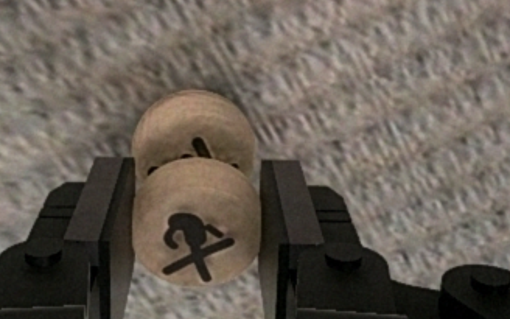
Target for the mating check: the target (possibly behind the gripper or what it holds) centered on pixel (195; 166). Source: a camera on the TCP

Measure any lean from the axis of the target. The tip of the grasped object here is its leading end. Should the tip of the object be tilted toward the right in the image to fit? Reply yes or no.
no
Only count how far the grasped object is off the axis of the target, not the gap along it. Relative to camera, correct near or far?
Near
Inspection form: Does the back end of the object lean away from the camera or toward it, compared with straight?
The back end leans 3° away from the camera.
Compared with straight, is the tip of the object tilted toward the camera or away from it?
The tip is tilted 3° toward the camera.
